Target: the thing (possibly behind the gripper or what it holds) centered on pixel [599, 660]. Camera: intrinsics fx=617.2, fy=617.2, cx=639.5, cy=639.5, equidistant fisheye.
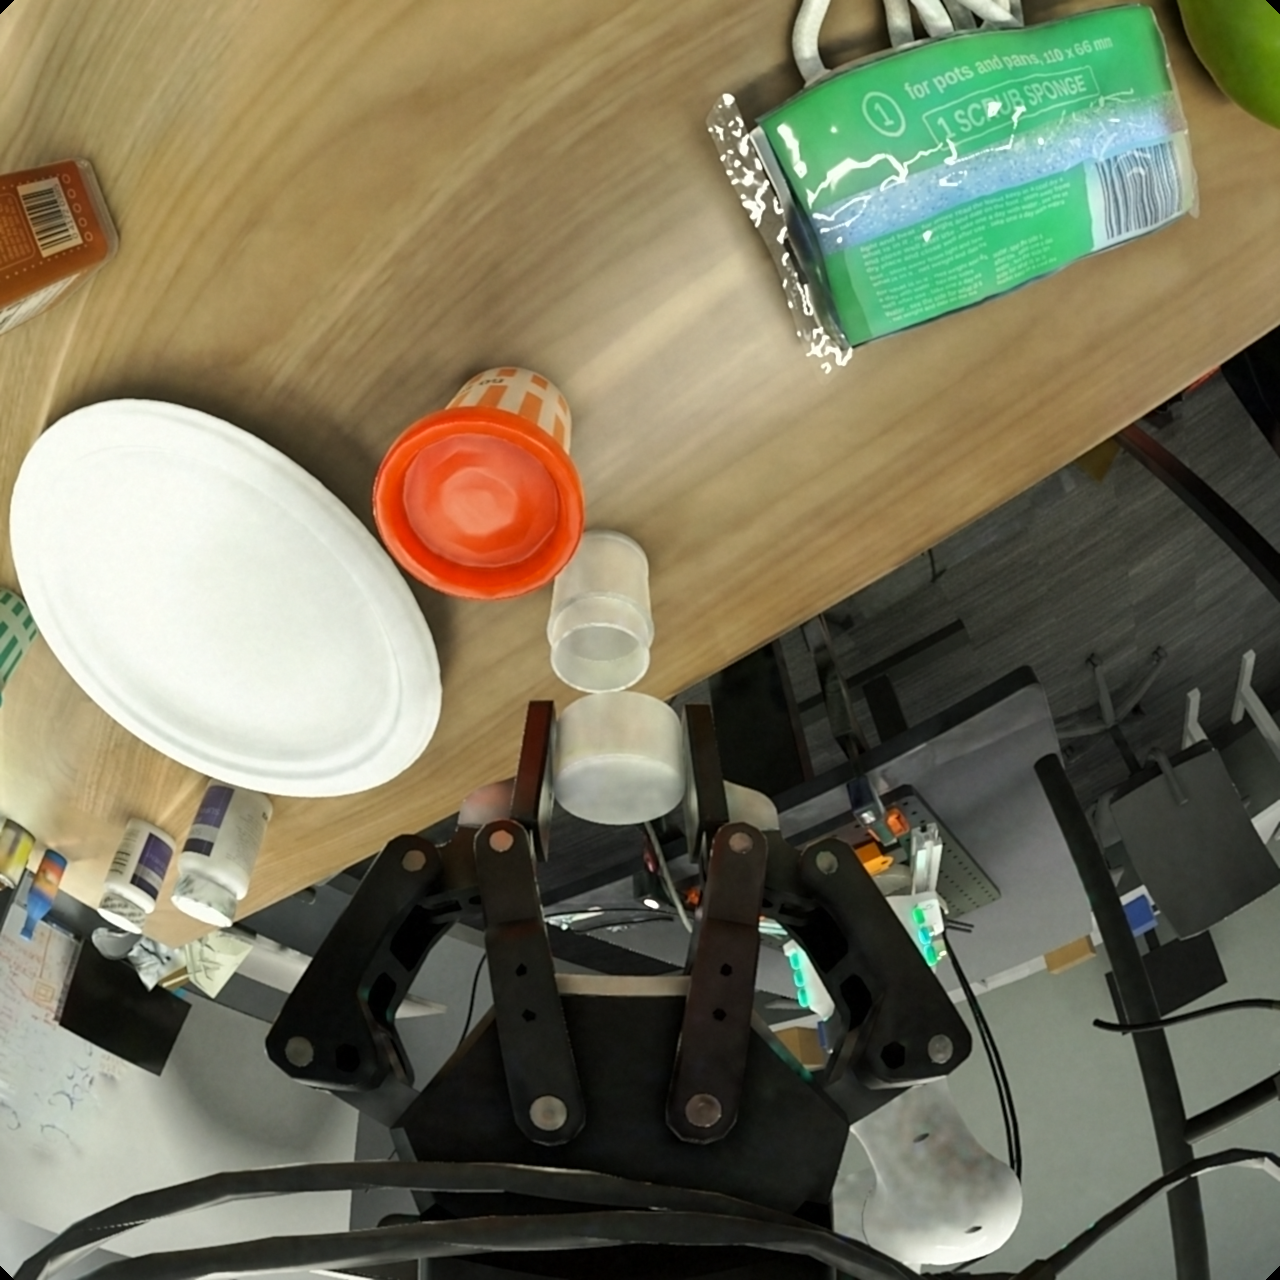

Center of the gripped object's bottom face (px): (618, 730)
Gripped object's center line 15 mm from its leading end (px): (618, 778)
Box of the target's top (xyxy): [550, 623, 649, 694]
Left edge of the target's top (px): (549, 659)
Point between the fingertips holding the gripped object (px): (618, 722)
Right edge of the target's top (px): (649, 661)
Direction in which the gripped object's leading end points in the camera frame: [-0.03, -0.70, 0.71]
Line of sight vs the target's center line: 45 deg
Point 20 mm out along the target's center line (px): (598, 711)
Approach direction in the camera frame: [-0.02, -0.68, 0.73]
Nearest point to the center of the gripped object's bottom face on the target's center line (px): (597, 738)
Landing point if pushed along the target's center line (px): (618, 653)

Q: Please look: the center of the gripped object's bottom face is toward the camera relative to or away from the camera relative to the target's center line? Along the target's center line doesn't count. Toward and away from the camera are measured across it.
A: Toward

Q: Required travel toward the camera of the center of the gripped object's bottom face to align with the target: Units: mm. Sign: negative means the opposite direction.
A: -3.3

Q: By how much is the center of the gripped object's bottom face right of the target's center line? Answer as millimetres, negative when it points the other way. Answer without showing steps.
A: 5.5

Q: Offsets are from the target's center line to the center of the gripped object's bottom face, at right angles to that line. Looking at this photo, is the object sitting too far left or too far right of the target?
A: It's sitting too far right.
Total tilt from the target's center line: 1 deg
